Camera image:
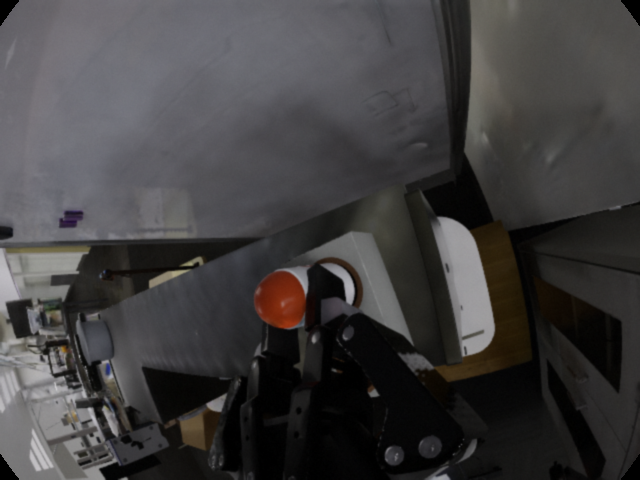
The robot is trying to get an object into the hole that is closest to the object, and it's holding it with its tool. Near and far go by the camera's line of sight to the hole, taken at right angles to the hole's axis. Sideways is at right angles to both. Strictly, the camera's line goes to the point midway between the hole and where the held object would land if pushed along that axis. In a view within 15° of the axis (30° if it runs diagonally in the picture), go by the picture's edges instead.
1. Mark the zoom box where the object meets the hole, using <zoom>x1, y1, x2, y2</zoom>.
<zoom>210, 200, 390, 380</zoom>
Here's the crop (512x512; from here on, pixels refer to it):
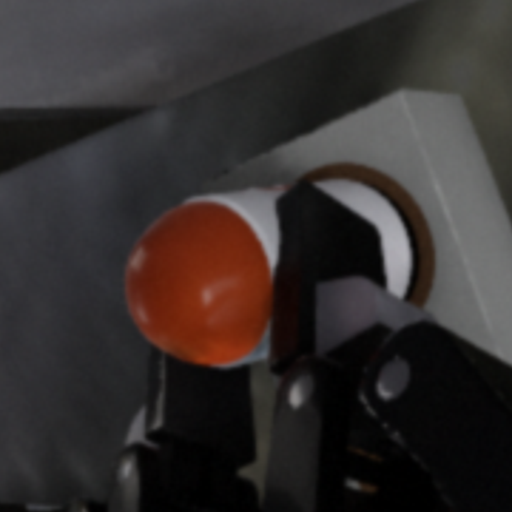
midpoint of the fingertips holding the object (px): (266, 253)
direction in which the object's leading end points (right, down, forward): [0.57, 0.05, 0.82]
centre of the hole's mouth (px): (346, 256)
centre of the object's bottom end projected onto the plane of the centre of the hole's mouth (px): (352, 253)
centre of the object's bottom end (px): (346, 256)
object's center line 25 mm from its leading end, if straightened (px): (291, 276)
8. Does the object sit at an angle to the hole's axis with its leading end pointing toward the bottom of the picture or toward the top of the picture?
down
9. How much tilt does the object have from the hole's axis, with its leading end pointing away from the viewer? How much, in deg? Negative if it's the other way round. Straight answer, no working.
-5
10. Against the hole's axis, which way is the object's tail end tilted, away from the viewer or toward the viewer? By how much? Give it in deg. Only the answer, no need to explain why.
away, 5°
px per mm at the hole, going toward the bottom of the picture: 4.3
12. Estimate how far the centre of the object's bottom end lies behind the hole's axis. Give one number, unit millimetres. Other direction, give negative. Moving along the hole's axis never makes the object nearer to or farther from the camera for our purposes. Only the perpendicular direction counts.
-1.8
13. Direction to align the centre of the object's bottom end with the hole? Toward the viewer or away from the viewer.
away
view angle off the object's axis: 33°
